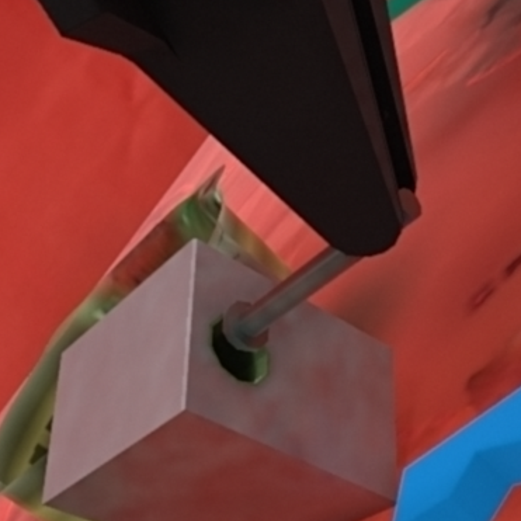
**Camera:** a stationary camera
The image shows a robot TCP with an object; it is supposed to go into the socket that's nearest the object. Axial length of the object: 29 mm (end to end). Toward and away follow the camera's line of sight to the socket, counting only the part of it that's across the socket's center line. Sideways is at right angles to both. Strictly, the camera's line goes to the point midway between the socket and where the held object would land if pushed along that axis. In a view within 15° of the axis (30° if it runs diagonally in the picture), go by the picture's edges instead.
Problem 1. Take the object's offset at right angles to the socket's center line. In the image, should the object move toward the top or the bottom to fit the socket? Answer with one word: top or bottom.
bottom

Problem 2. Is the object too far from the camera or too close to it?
Too close to the camera, by 2 mm.
